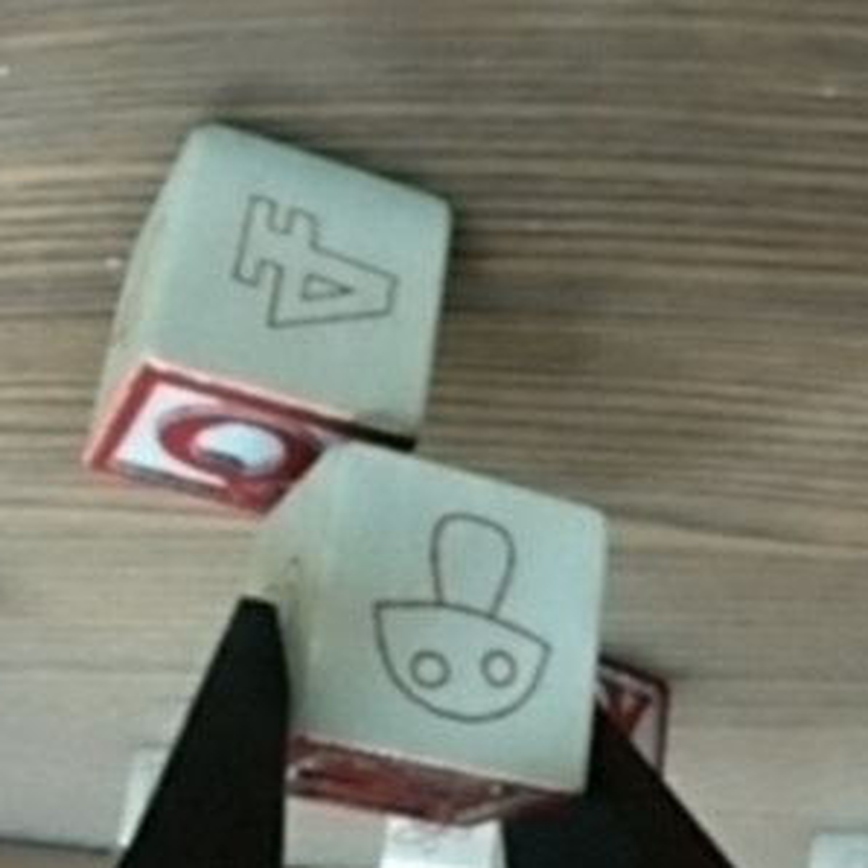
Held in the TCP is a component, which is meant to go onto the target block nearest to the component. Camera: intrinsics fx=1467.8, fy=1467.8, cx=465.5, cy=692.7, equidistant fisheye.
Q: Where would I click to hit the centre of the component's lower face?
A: (425, 517)
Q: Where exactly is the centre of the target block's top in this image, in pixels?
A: (241, 455)
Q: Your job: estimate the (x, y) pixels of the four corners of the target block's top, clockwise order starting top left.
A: (138, 359), (426, 443), (324, 533), (78, 468)
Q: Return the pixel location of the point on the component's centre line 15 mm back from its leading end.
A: (408, 650)
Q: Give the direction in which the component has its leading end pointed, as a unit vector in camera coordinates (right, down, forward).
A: [0.11, -0.96, 0.26]
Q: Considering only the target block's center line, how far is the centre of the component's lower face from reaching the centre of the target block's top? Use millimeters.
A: 3.1 mm
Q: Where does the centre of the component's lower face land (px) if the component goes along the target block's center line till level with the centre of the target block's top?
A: (429, 491)
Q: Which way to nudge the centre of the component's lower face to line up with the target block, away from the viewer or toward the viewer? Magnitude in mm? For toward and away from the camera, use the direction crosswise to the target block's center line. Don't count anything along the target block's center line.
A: 1.8 mm toward
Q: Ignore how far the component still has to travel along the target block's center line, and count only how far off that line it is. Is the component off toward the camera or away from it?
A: away
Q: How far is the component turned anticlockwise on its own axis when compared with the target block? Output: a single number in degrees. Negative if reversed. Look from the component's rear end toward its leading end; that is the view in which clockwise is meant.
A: 1
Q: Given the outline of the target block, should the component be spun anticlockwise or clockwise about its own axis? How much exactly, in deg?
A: 1 degree clockwise
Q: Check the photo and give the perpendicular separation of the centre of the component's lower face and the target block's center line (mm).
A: 20.6
